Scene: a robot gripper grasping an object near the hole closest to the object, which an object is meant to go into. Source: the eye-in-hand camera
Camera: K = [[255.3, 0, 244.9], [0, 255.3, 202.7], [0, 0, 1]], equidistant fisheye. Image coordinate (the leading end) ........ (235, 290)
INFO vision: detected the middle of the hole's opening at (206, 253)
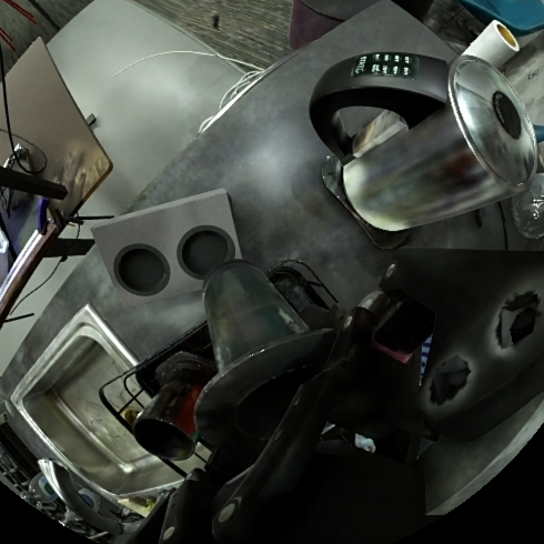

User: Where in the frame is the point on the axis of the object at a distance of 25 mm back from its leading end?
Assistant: (241, 304)
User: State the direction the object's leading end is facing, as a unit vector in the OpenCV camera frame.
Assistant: [-0.23, -0.12, 0.97]
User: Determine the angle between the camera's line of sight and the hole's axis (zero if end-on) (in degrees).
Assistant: 24°
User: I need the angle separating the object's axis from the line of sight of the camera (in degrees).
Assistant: 28°
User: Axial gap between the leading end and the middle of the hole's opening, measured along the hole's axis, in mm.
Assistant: Unclear at this size: roughly 84 to 114 mm. A closer look would help.
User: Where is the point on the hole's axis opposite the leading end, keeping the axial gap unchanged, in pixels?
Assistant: (218, 296)
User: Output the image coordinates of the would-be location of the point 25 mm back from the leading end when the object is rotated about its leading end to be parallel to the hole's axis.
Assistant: (242, 307)
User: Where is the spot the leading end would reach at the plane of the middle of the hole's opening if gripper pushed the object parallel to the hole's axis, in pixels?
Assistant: (218, 249)
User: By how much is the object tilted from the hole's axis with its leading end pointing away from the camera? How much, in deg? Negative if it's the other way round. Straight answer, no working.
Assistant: 6
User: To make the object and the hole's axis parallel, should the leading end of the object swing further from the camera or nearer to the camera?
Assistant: nearer
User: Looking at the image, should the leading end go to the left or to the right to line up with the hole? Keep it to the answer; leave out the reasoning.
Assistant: left
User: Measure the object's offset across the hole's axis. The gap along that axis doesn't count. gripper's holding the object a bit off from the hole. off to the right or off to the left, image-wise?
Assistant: to the right
